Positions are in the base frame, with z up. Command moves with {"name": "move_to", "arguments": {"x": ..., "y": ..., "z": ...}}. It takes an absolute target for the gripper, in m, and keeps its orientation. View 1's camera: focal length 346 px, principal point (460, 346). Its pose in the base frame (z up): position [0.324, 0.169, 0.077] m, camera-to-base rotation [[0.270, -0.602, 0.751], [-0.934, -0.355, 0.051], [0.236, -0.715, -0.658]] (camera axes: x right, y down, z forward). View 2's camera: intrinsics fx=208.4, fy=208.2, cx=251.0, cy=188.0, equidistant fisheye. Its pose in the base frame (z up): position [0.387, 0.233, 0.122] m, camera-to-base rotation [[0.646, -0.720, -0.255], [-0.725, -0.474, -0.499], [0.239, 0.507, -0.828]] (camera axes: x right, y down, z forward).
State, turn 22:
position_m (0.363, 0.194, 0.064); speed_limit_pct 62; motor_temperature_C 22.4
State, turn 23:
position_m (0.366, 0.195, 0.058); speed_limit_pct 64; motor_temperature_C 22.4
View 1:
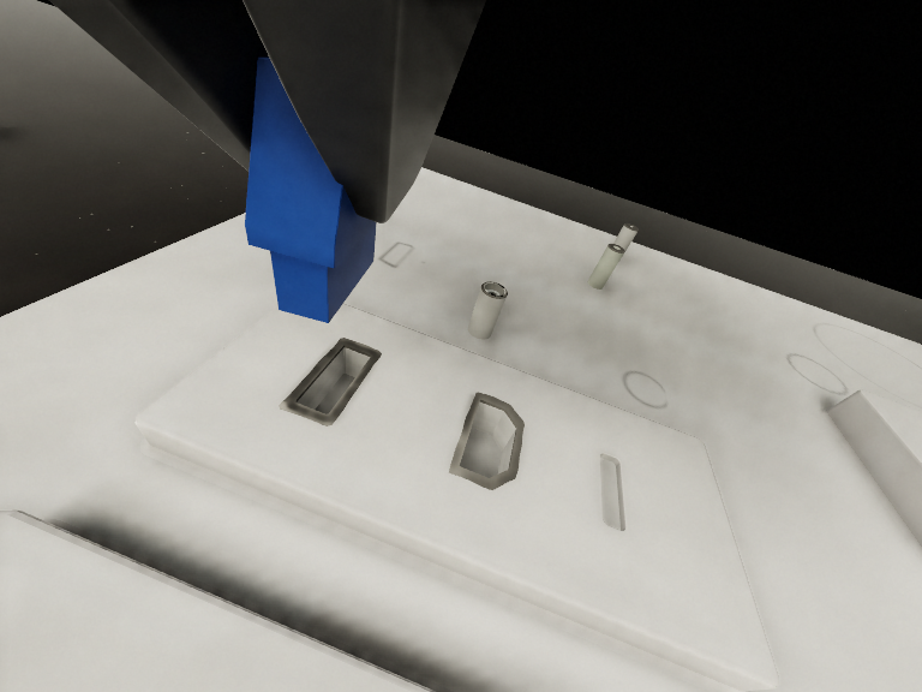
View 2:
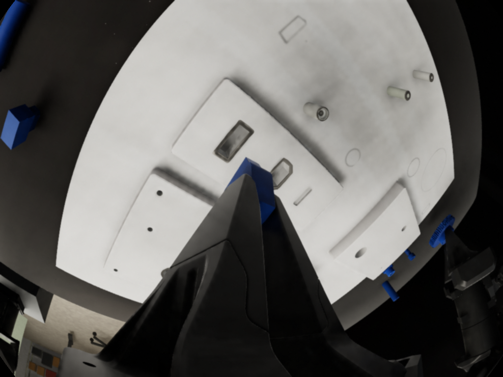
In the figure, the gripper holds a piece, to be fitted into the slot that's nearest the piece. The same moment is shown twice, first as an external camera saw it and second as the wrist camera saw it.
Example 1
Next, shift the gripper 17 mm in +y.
{"name": "move_to", "arguments": {"x": 0.366, "y": 0.212, "z": 0.058}}
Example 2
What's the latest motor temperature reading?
22.4 C
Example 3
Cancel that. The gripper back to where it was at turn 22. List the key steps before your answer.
Now at (0.366, 0.195, 0.058)
Move by (-0.003, -0.001, 0.006)
x: 0.366 - 0.003 = 0.363
y: 0.195 - 0.001 = 0.194
z: 0.058 + 0.006 = 0.064
So: {"name": "move_to", "arguments": {"x": 0.363, "y": 0.194, "z": 0.064}}
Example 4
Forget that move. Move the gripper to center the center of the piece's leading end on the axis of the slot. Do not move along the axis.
{"name": "move_to", "arguments": {"x": 0.372, "y": 0.198, "z": 0.058}}
